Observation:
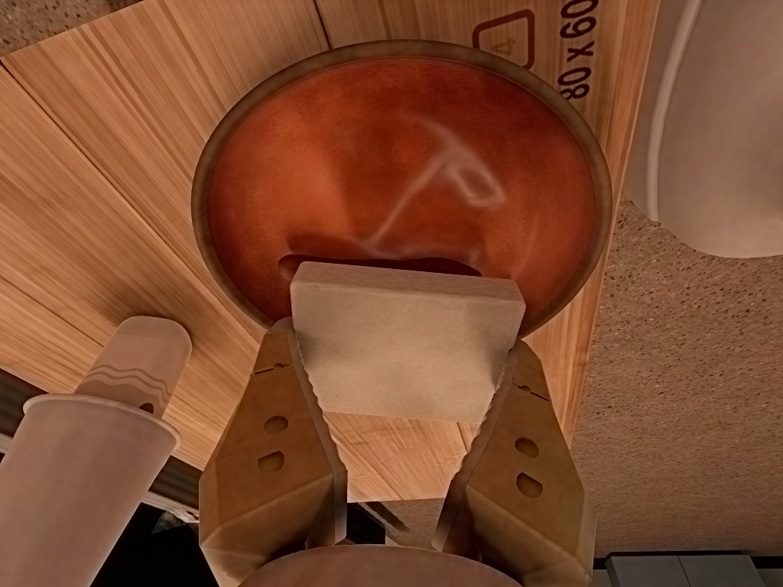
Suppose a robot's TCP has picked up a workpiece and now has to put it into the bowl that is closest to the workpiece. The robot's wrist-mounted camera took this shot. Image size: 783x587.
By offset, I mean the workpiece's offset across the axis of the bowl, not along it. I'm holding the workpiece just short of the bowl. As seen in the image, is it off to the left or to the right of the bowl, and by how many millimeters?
To the right, 2.6 mm
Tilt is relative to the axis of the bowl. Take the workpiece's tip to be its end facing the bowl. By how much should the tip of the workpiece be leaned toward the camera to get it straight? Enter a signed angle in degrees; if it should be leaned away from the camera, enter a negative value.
13°
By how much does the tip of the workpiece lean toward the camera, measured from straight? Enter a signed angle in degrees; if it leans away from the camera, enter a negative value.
-13°
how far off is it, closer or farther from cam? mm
farther, 12.6 mm
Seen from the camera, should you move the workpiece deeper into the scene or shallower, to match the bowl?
Shallower
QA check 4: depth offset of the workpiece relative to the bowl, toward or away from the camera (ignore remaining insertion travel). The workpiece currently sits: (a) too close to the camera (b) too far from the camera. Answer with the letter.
b
